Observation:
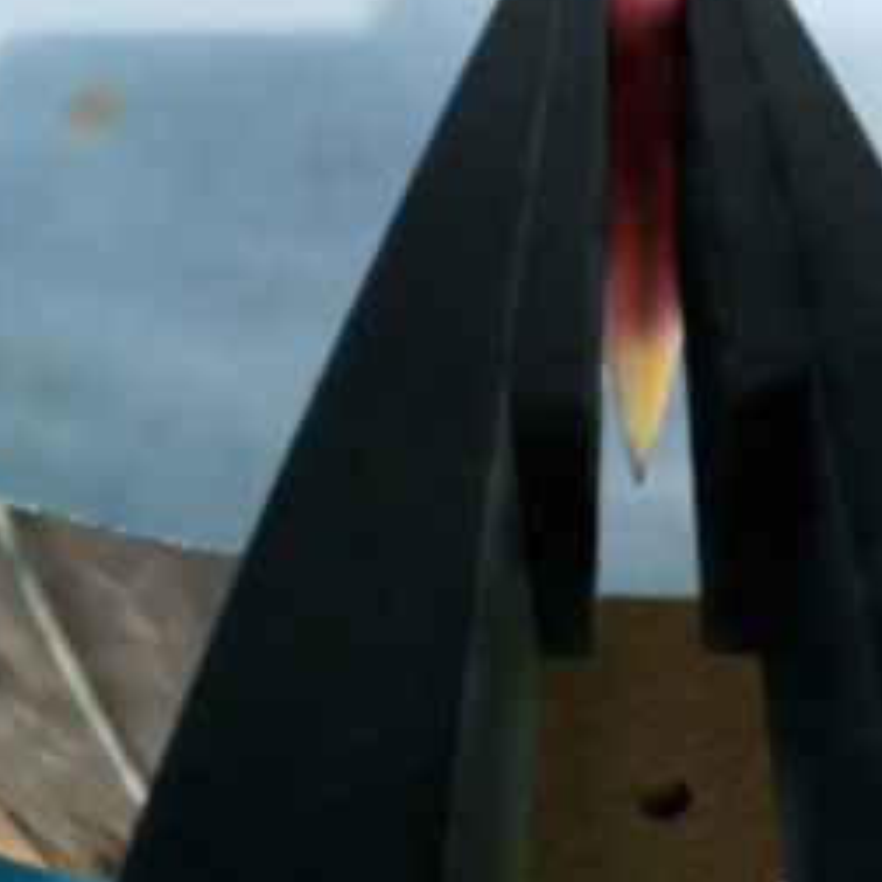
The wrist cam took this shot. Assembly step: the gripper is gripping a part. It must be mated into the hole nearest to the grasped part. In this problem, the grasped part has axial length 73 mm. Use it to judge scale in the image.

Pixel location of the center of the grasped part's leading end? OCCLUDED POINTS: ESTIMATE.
(638, 484)

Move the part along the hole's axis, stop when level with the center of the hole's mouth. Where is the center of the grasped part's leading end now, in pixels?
(670, 805)

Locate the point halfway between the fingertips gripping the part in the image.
(642, 113)

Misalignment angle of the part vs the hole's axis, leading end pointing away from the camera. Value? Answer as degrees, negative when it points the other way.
0

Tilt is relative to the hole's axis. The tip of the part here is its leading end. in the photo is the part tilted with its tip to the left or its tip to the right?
left

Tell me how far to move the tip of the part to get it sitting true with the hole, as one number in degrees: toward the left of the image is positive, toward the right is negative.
-5°

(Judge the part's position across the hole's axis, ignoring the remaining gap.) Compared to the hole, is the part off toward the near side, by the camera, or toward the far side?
Toward the near side, 1.3 mm.

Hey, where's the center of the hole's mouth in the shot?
(663, 797)
